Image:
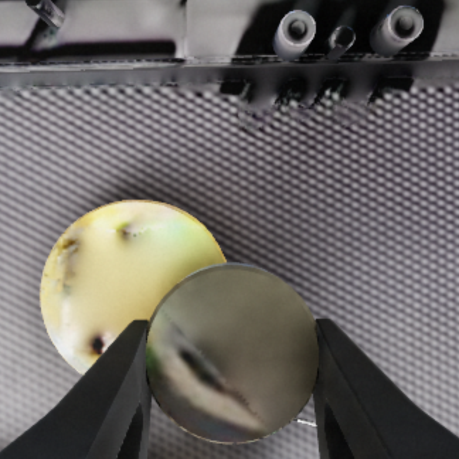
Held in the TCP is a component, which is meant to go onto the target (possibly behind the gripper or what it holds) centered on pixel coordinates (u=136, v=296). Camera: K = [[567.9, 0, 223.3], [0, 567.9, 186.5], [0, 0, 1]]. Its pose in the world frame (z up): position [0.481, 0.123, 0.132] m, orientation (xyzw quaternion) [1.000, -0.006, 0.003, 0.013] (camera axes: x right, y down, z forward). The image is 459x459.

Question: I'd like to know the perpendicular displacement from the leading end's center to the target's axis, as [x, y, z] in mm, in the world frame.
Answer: [-19.1, 8.4, 0.0]

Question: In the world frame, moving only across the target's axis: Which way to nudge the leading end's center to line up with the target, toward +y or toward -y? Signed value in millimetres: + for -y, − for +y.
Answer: -8.4

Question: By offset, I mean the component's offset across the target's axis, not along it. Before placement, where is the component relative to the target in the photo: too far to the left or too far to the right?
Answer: It's too far to the right.

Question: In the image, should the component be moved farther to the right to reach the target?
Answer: No

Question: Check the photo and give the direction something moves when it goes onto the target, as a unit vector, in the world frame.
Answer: [0.00, 0.00, -1.00]

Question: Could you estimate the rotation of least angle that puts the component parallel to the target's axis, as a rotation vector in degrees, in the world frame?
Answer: [1, 0, 0]

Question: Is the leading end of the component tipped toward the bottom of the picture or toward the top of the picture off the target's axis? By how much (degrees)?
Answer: Down, 1°

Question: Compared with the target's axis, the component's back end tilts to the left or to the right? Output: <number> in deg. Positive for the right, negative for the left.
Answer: 0

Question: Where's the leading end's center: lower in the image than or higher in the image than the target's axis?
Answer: Lower

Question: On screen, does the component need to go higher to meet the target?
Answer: Yes

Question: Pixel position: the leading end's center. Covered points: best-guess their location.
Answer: (231,340)

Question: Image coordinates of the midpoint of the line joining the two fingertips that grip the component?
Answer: (231,343)

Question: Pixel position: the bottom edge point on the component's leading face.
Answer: (231,419)

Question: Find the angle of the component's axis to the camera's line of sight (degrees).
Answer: 15°

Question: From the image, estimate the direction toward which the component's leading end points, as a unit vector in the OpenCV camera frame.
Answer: [0.00, 0.00, 1.00]

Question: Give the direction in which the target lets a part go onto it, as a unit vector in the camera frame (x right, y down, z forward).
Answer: [-0.01, -0.03, 1.00]

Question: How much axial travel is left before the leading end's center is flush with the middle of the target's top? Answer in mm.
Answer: Hard to tell when looking along the axis: roughly 0 to 6 mm. A look from the side would help.

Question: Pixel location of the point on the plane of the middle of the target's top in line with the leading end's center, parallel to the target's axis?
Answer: (231,336)

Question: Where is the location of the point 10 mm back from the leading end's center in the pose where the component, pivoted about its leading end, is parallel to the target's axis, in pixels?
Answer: (232,357)
